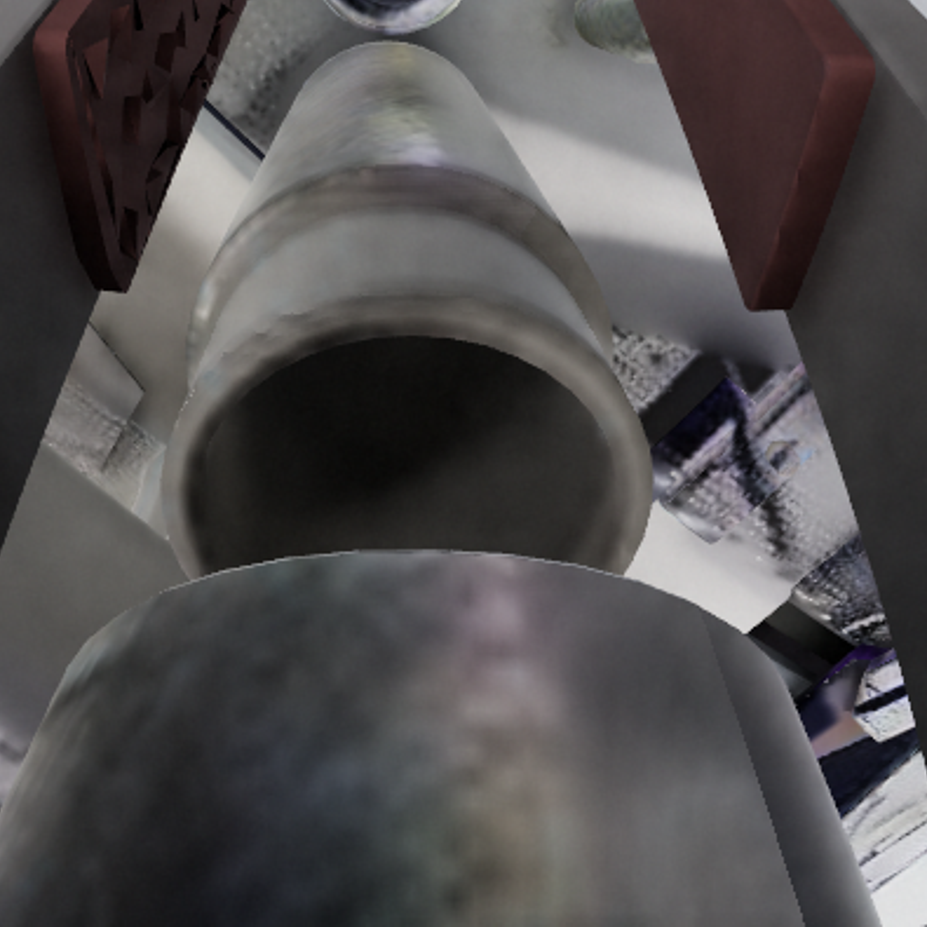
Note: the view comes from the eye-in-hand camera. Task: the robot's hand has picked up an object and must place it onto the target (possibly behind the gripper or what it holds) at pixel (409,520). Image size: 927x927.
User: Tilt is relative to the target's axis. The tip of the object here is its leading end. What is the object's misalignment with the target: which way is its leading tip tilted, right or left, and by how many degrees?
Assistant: Right, 4 degrees

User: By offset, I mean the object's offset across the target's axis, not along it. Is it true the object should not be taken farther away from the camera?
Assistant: Yes

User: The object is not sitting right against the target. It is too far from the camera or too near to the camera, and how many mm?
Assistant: Too far from the camera, by 10.0 mm.

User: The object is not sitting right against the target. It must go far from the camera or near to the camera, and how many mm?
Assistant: Near to the camera, by 10.0 mm.

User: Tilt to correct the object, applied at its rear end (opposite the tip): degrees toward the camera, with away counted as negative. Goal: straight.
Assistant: 2°
